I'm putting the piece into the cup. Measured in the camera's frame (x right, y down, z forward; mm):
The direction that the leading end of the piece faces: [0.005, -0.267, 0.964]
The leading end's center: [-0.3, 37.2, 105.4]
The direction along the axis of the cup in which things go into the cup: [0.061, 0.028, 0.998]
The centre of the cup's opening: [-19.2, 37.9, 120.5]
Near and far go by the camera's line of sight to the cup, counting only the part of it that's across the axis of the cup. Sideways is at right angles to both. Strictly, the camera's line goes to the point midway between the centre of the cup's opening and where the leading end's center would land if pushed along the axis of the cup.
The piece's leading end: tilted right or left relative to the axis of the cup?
left

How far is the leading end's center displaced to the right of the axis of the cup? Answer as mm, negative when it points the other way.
17.7

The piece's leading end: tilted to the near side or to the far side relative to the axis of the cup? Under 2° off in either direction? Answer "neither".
near side

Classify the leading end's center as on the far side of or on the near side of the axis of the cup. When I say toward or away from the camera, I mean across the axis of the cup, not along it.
near side
